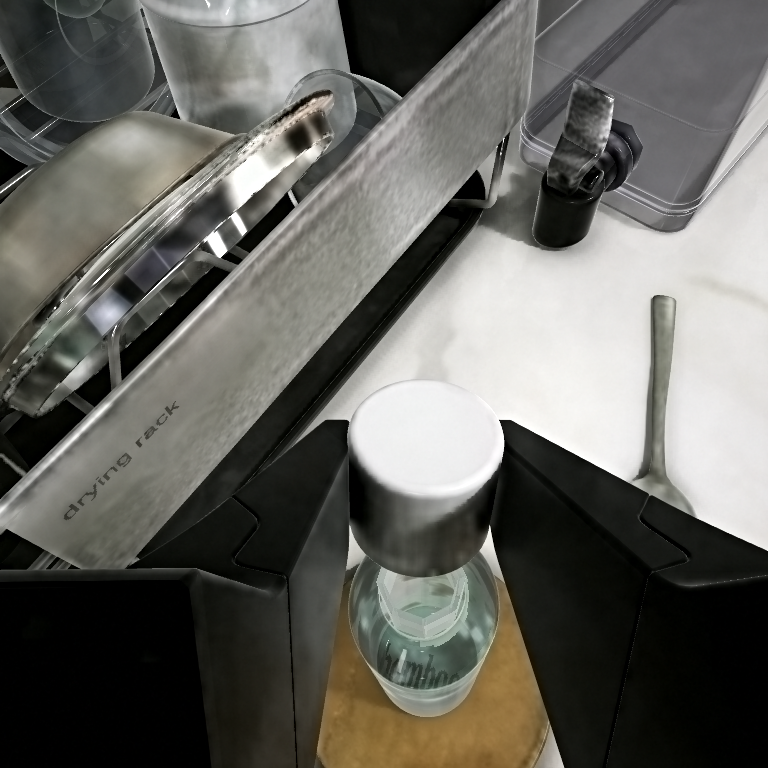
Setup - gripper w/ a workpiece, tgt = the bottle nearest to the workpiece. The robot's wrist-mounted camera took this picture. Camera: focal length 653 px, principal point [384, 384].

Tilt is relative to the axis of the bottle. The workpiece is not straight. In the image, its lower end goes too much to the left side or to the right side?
left
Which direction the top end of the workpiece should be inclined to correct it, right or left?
It should be inclined to the left.
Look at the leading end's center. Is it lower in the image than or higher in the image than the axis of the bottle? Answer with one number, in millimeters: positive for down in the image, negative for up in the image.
-3.7
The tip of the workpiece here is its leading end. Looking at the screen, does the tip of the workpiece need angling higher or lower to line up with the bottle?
Higher
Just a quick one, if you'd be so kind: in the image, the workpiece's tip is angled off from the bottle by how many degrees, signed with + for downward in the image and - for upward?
+16.6°
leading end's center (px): [419, 515]
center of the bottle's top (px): [421, 578]
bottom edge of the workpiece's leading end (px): [422, 578]
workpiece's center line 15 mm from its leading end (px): [423, 457]
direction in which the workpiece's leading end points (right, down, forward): [-0.01, 0.72, 0.70]
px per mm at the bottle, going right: 5.0
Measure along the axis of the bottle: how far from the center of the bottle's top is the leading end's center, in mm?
Can't tell exactly when looking along the axis: roughly 26 to 41 mm. A look from the side would help.
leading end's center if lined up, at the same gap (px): [418, 537]
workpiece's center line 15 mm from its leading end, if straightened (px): [417, 482]
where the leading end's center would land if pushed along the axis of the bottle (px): [421, 560]
